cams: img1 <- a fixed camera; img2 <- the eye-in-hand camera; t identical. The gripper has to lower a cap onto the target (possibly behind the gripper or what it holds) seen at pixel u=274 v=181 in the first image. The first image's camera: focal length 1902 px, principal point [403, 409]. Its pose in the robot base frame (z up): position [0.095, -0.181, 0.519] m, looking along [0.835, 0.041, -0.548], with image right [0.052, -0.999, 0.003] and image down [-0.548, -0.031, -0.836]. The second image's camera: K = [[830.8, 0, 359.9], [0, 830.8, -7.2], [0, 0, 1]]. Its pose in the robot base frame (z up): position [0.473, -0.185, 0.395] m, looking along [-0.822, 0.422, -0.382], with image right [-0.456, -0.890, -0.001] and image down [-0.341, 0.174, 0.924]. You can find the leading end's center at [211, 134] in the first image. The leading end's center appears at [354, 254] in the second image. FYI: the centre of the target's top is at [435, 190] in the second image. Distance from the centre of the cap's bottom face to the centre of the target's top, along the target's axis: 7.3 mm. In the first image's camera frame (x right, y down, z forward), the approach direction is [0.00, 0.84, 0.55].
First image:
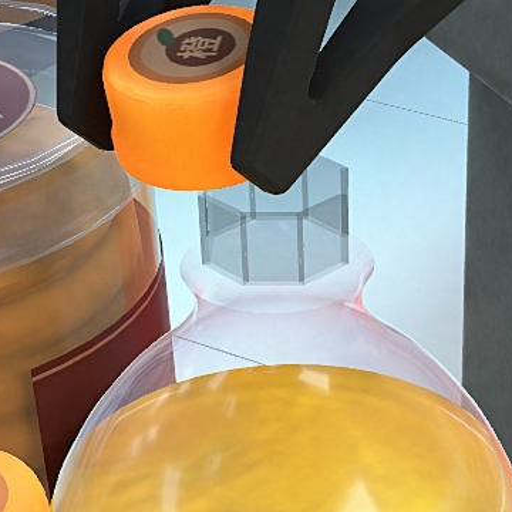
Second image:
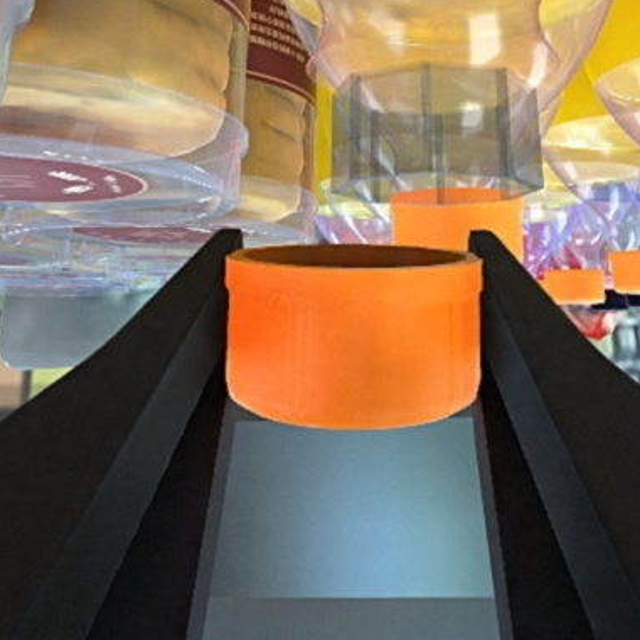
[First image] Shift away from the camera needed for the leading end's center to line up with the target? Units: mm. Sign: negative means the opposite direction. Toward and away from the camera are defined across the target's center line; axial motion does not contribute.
-3.4
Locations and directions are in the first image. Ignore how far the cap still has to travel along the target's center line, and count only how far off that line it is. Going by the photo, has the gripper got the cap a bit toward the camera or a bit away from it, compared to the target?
A bit away from the camera, 3.4 mm.
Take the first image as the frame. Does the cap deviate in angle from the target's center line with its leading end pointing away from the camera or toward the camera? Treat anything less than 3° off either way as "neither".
away
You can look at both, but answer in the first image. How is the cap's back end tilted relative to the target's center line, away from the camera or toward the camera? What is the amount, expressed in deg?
toward, 8°
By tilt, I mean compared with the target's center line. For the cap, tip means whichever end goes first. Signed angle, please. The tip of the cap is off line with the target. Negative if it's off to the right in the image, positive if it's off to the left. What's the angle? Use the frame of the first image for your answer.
-7°
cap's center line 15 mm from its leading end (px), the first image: [195, 55]
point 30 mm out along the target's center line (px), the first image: [267, 7]
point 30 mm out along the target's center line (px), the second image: [444, 467]
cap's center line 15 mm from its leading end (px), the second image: [352, 385]
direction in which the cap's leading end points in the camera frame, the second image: [0.01, -0.98, 0.21]
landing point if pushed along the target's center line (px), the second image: [354, 194]
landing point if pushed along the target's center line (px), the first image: [213, 174]
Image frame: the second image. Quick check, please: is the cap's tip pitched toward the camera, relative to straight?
Yes
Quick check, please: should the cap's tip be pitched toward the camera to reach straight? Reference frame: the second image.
No
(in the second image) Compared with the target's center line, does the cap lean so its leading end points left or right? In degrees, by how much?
right, 1°
